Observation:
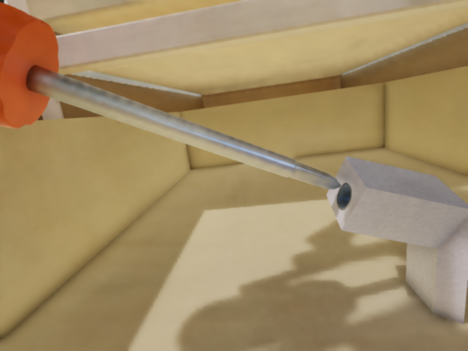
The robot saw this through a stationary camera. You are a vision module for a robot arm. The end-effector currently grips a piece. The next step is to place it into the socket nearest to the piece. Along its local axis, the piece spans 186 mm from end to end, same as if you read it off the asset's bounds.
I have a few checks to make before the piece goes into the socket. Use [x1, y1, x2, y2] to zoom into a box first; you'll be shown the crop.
[270, 120, 380, 230]
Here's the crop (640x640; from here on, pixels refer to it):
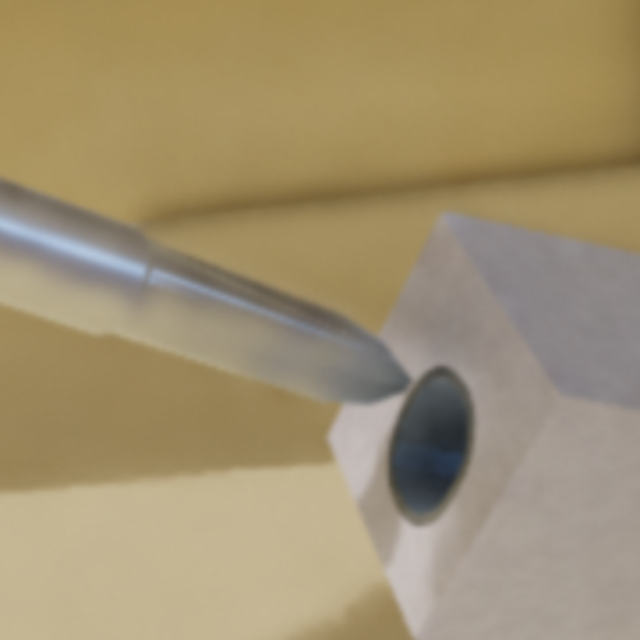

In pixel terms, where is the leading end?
(406, 382)

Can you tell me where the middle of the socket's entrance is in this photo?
(429, 445)

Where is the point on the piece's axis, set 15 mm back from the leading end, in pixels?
(209, 313)

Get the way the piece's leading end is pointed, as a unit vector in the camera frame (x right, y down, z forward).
[0.91, 0.29, 0.29]

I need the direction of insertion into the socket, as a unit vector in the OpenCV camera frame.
[0.98, 0.20, 0.08]

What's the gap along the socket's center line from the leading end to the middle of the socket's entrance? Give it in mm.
1.3 mm

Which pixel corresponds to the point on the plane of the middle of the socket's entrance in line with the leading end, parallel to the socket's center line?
(425, 387)

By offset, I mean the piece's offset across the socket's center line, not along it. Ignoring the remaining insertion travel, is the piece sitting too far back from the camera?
Yes.

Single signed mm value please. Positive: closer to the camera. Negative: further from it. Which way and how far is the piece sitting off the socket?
-2.0

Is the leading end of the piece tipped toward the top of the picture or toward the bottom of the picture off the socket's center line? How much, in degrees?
down, 6°

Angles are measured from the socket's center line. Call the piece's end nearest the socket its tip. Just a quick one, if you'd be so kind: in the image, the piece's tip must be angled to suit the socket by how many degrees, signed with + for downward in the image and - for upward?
-6°

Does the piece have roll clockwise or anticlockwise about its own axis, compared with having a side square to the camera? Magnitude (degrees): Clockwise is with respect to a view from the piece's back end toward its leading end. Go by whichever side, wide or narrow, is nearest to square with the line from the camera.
clockwise, 23°

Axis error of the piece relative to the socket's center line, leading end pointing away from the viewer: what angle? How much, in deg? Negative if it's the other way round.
+12

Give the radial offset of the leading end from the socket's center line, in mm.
4.1 mm
